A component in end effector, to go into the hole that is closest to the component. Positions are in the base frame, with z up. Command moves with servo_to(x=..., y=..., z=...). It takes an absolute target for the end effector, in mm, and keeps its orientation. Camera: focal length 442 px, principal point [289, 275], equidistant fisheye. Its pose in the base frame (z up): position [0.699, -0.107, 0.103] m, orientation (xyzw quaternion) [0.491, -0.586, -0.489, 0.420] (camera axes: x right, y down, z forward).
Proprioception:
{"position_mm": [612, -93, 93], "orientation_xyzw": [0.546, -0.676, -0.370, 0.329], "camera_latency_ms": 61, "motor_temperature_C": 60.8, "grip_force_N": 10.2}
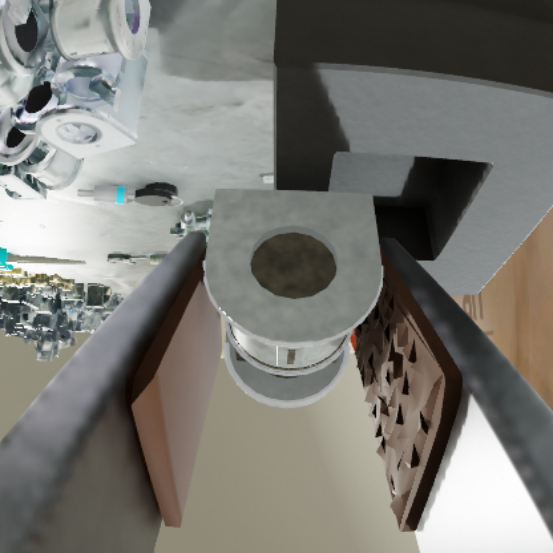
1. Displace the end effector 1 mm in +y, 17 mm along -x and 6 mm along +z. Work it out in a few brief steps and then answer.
Now at [612, -93, 93]
Move by [-17, 1, 6]
x: 612 - 17 = 595
y: -93 + 1 = -92
z: 93 + 6 = 99
Final answer: servo_to(x=595, y=-92, z=99)
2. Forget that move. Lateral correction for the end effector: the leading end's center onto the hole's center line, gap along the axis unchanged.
servo_to(x=608, y=-117, z=94)
